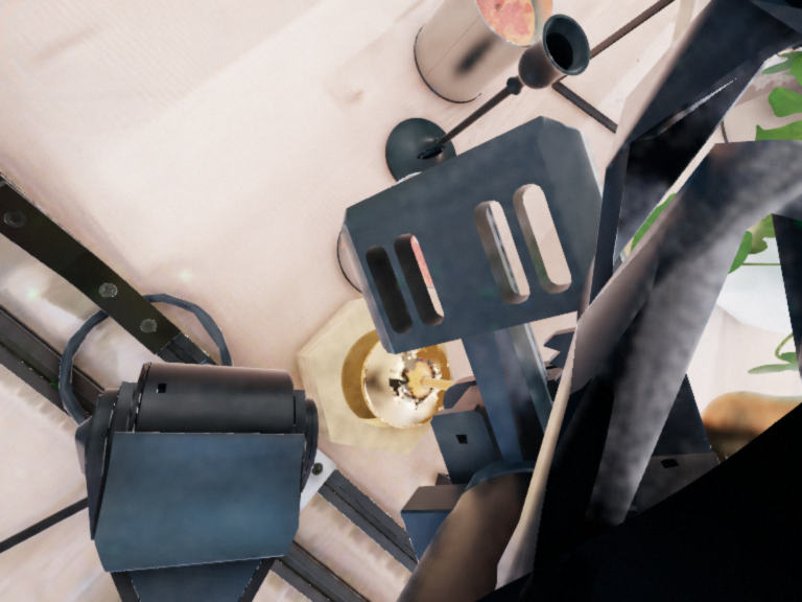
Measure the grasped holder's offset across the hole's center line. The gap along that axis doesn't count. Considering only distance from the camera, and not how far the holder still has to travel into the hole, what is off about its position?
It is too far from the camera
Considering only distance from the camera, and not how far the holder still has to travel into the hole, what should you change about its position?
Move it closer to the camera
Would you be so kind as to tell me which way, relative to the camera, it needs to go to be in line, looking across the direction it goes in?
Toward the camera
